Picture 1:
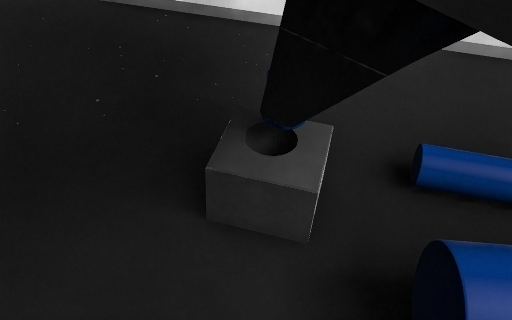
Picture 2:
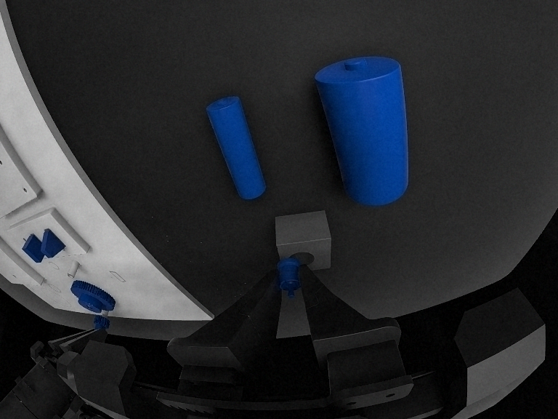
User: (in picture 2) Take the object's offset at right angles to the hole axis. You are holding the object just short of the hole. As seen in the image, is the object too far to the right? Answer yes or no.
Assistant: No
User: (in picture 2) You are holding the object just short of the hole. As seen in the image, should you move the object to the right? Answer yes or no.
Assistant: Yes
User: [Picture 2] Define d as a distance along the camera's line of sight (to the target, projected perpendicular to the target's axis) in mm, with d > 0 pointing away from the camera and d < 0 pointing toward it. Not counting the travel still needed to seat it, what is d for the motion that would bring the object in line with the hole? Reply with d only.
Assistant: 1.7
